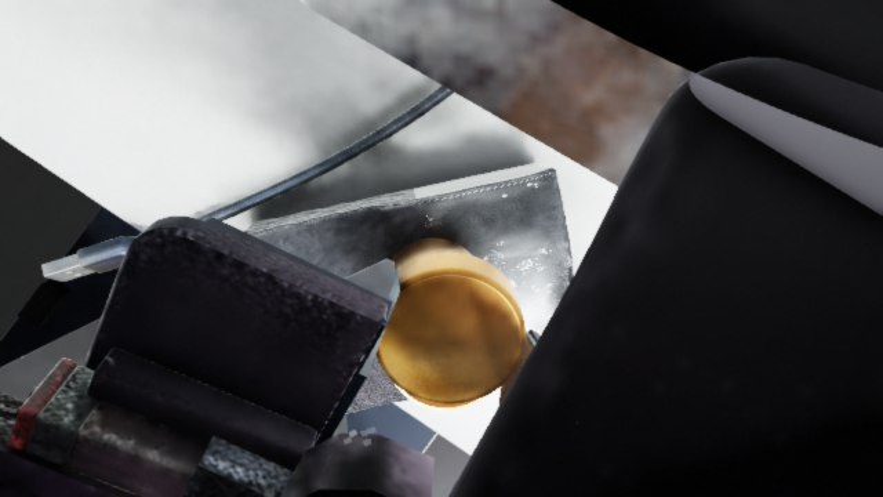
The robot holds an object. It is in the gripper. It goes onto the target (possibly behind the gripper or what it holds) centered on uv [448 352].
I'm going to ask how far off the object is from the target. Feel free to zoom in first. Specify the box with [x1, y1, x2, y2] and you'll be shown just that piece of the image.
[350, 120, 710, 480]
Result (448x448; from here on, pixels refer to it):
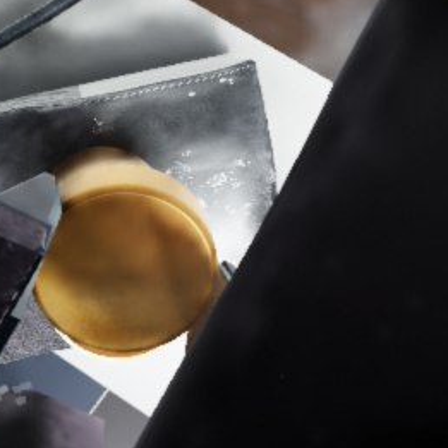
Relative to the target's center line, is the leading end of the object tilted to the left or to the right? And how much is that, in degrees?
6 degrees right
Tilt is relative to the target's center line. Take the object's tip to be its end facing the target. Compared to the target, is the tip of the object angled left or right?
Right.
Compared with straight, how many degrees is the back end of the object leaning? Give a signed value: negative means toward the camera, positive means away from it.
+8°
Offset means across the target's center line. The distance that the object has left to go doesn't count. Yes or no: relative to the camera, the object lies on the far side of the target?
No
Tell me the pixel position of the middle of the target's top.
[121, 288]
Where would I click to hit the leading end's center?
[122, 247]
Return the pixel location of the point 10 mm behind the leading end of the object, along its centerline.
[123, 273]
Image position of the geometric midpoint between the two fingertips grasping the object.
[125, 241]
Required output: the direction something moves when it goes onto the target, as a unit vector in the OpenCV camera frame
[-0.07, -0.20, 0.98]
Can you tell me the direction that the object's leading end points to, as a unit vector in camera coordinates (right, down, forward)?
[0.00, -0.36, 0.93]
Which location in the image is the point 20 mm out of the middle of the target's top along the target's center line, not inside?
[131, 328]
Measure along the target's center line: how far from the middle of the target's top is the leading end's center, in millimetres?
6 mm
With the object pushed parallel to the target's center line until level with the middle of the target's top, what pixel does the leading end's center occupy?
[120, 238]
